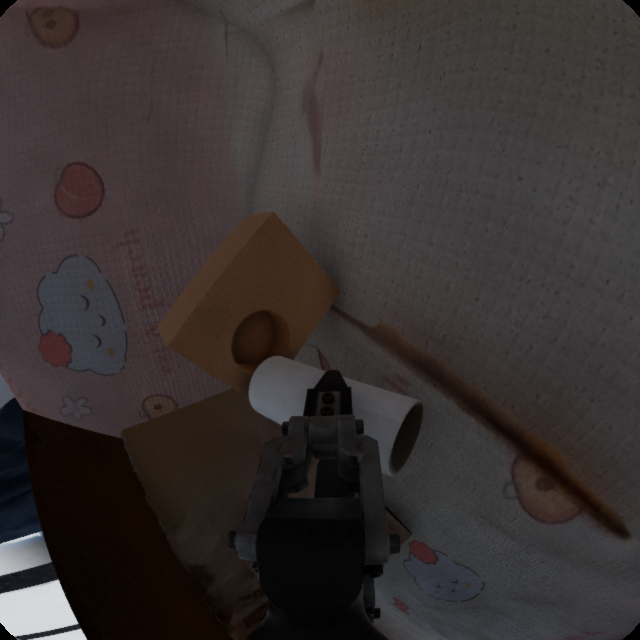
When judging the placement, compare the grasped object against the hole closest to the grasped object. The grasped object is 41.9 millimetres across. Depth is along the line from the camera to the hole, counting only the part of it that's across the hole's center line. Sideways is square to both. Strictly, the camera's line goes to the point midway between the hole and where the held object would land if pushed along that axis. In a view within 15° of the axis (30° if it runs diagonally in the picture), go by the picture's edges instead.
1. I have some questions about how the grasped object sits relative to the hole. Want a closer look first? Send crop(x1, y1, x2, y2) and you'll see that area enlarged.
crop(150, 190, 470, 510)
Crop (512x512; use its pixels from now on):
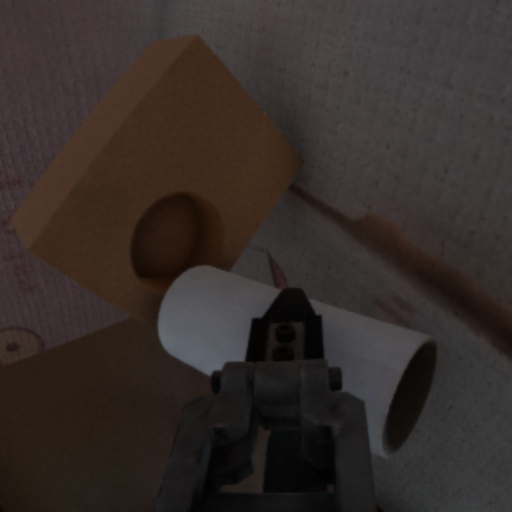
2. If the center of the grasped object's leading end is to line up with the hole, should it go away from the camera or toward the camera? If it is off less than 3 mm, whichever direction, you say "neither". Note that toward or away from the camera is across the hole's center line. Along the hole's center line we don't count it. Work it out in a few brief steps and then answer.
Leading end at (195, 312), hole at (179, 244)
Gap along the axis ≈ 7.6 mm
Pushed straight in, it lands at (187, 306)
Its miss has a component of 40.5 px away from the camera
Scale that way ≈ 1.9 px/mm
Offset = 40.5 / 1.9 = 21.3 mm
So: Toward
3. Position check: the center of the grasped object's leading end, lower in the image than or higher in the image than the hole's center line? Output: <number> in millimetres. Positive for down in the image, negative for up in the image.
+20.0
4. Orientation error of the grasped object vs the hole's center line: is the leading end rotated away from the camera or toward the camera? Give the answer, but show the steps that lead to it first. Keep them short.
Leading end at (195, 312)
50 mm back along its center line: (290, 352)
If it were straight, that would be at (270, 366)
The difference has a component of 11.8 px away from the camera
At about 1.76 px/mm, that's 11.8 / 1.76 = 6.7 mm
Its back end leans asin(6.7 / 50) = 8° that way, so its leading end points toward the camera
So: Toward
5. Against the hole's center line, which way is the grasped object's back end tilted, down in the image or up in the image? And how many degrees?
Up, 9 degrees
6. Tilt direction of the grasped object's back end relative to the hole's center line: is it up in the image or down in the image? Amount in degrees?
Up, 9 degrees
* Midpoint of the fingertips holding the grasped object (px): (294, 336)
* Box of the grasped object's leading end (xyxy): [157, 265, 229, 358]
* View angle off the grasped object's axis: 48 degrees
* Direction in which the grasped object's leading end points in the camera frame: [-0.78, -0.16, 0.61]
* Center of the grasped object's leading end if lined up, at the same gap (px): (188, 249)
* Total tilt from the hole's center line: 12 degrees
